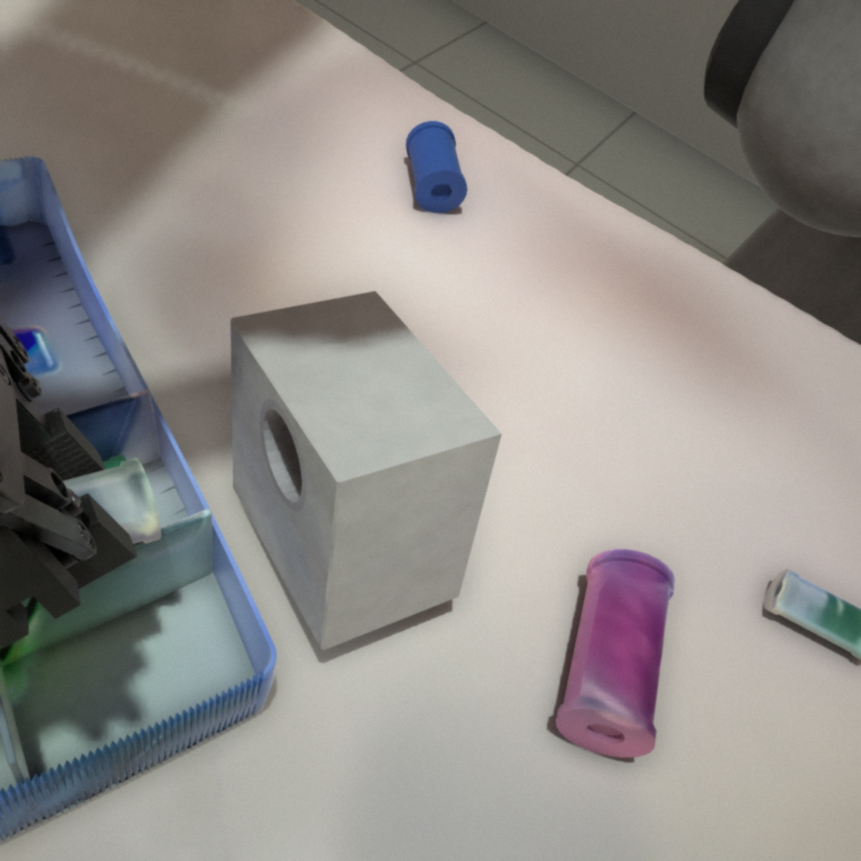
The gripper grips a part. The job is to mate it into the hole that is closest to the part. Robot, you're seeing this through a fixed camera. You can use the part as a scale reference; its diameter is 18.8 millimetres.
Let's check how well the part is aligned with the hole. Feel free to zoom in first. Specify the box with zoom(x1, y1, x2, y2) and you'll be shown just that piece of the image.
zoom(10, 270, 370, 630)
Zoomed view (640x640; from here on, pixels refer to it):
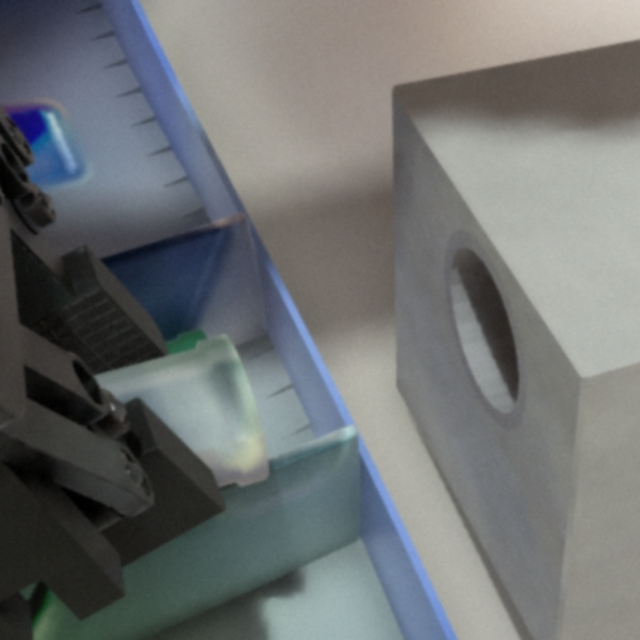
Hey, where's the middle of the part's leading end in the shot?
(244, 406)
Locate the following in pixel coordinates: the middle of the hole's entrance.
(483, 330)
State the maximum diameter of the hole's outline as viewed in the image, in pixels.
172 px
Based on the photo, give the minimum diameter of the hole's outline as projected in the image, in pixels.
52 px
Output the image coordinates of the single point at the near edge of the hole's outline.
(510, 323)
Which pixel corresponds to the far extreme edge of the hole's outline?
(459, 337)
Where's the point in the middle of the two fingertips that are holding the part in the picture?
(119, 442)
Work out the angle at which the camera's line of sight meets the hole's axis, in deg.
73°
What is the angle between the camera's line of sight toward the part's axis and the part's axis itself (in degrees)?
82°
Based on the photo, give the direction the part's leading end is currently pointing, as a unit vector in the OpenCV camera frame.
[0.85, -0.25, 0.45]
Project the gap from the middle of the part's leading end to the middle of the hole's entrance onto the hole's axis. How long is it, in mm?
33.6 mm
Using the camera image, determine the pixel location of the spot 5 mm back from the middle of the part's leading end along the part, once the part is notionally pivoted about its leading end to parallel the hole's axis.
(203, 418)
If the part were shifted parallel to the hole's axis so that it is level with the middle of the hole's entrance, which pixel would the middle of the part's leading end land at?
(493, 337)
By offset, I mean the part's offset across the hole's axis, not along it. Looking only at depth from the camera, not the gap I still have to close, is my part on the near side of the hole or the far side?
It's on the near side.
